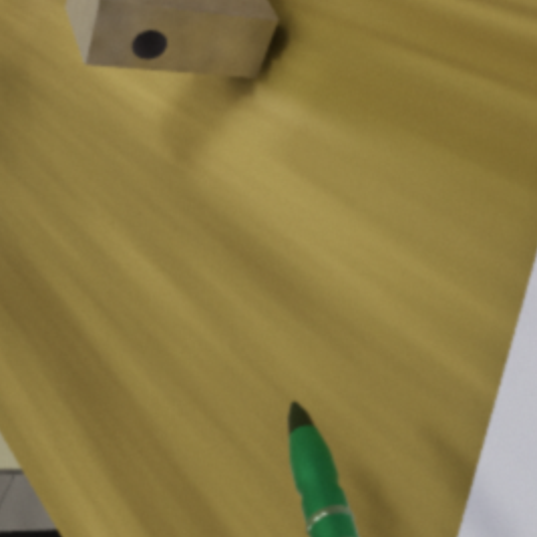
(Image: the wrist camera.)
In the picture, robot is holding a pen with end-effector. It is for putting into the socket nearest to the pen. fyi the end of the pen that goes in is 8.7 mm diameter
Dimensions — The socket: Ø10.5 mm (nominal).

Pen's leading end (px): (293, 403)
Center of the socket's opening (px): (149, 45)
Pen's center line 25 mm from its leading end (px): (323, 501)
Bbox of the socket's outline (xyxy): [131, 30, 167, 59]
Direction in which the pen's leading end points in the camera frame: [-0.29, -0.57, 0.77]
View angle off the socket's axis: 38°

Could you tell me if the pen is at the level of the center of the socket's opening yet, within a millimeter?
No
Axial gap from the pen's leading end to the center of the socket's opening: 122.7 mm
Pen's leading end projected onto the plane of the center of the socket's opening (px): (152, 58)

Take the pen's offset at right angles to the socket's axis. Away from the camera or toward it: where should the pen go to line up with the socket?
Toward it

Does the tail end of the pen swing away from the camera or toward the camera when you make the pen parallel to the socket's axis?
Away

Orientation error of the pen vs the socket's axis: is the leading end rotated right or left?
Right

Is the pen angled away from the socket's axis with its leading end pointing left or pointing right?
Right
